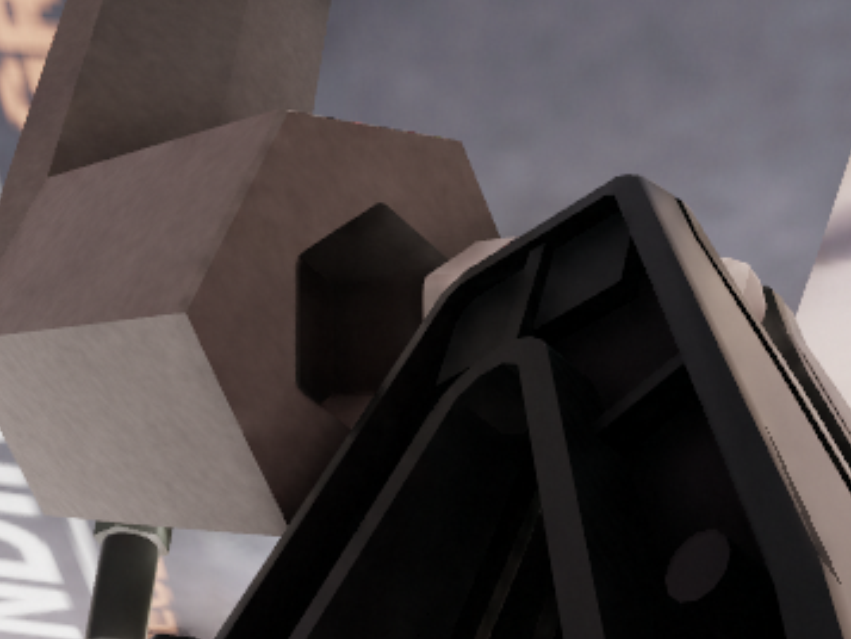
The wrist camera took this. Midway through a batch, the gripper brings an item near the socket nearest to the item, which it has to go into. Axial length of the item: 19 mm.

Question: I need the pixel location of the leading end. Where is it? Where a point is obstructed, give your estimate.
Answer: [470, 326]
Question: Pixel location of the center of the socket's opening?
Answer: [381, 325]
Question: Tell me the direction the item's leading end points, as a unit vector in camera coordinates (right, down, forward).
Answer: [-0.70, 0.10, 0.71]
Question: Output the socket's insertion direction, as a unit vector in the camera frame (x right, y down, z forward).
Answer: [-0.71, 0.12, 0.70]
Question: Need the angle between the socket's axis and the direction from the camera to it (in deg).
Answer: 41
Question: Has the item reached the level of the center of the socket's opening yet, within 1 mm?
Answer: Yes
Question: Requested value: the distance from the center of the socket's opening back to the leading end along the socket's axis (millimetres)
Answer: 0.3
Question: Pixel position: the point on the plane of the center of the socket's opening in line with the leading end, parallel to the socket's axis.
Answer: [467, 326]
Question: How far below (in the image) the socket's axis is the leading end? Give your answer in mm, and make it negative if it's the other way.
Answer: 0.6
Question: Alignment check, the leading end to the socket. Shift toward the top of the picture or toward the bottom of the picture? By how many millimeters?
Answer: 0.6 mm up
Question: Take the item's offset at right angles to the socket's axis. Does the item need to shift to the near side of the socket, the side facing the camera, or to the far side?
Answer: near
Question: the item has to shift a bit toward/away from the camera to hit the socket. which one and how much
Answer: toward, 6.6 mm
